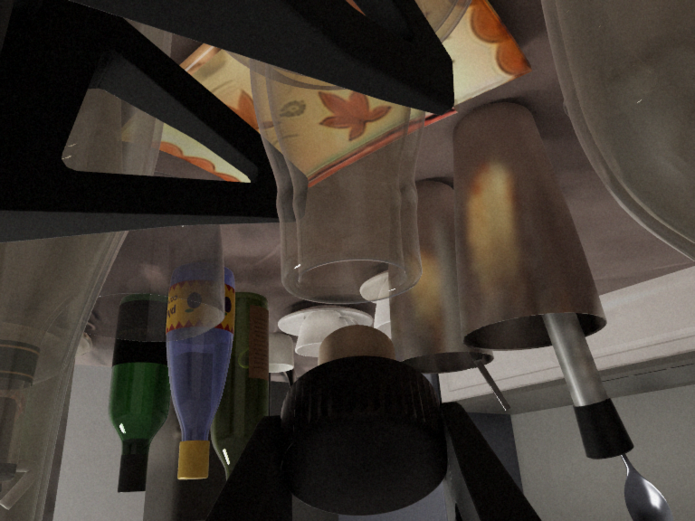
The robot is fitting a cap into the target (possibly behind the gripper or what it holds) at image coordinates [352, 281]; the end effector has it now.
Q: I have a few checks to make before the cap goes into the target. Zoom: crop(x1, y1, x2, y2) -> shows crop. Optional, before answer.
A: crop(170, 151, 540, 521)
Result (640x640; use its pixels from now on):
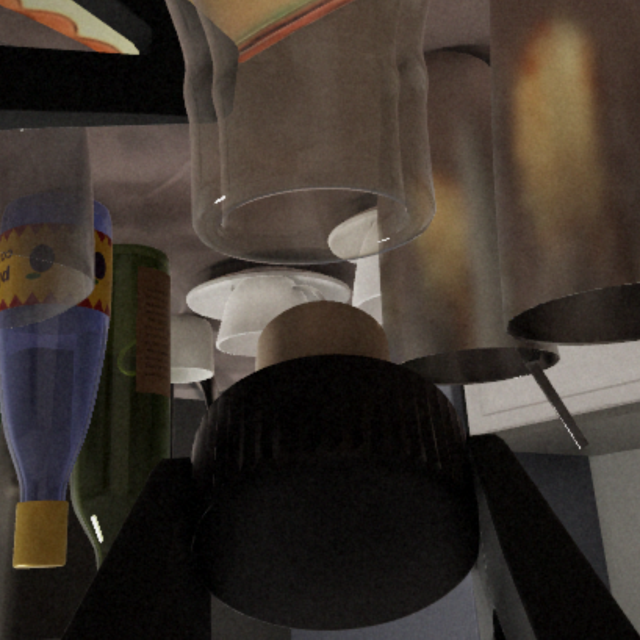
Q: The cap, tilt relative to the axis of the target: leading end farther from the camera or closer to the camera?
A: Farther
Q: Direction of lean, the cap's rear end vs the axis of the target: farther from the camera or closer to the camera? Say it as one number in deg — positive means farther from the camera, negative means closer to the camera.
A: -32
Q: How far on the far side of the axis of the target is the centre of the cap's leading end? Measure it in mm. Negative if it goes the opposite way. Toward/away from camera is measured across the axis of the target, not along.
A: -0.1
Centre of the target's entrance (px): [314, 226]
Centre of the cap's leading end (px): [321, 345]
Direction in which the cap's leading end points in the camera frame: [-0.04, -0.58, 0.82]
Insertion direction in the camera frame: [-0.06, -0.92, 0.39]
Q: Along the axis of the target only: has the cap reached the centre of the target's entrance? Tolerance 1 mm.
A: No
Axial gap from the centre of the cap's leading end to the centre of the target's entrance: 14.9 mm
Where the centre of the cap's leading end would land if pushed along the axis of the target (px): [314, 226]
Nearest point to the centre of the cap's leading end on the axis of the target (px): [322, 345]
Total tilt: 32 deg
